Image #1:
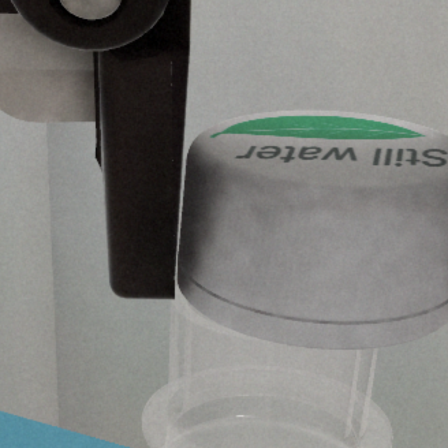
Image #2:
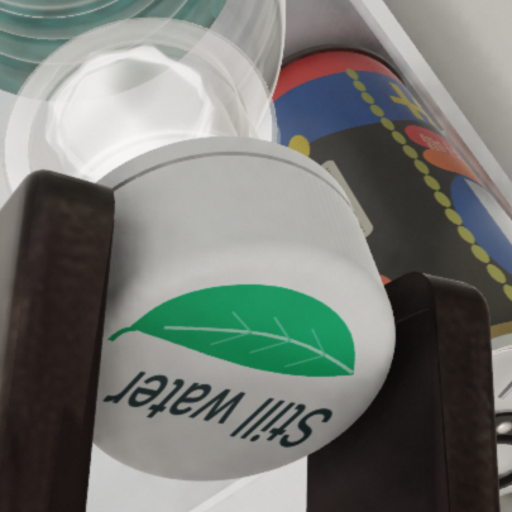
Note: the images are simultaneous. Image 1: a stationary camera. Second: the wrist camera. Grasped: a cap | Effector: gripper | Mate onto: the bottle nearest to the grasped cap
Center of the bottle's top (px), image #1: x=275, y=298
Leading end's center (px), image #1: x=315, y=283
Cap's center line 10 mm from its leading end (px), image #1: x=325, y=201
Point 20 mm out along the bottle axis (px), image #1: x=290, y=127
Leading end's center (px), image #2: x=201, y=269
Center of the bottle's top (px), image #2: x=166, y=232
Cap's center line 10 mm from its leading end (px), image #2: x=220, y=334
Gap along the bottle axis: 3 mm
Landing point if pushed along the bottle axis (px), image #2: x=196, y=255
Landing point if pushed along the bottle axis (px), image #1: x=313, y=304

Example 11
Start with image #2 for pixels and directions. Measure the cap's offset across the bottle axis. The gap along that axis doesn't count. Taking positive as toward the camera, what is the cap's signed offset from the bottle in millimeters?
-4 mm

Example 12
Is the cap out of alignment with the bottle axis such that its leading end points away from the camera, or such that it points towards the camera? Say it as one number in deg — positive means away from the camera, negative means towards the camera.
-3

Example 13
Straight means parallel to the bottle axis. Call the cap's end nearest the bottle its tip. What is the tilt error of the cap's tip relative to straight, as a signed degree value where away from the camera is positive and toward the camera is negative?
-3°

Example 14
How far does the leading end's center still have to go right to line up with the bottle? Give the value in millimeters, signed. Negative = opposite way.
-2

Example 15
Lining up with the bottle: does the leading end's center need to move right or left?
Left

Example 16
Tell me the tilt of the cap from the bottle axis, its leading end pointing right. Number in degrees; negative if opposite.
2

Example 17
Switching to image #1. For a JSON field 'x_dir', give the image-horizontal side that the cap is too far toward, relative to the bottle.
right

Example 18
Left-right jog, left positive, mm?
4 mm
